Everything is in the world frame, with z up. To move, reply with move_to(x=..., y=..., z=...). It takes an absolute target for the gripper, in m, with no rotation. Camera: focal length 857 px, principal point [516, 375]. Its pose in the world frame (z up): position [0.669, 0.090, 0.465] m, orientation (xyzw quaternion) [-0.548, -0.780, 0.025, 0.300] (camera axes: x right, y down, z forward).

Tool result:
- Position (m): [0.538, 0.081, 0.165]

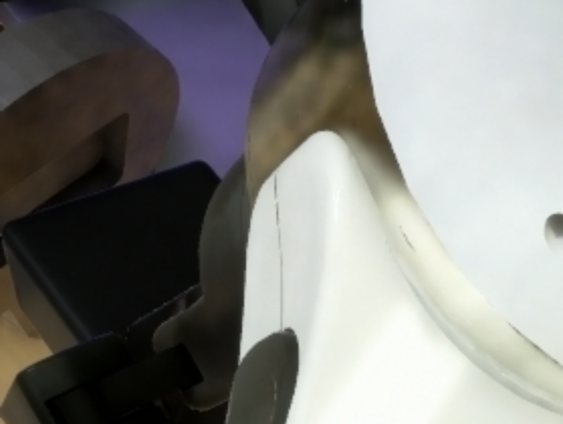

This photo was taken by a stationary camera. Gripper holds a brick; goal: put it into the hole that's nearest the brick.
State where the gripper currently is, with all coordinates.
[0.538, 0.081, 0.165]
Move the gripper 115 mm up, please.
move_to(x=0.538, y=0.081, z=0.280)
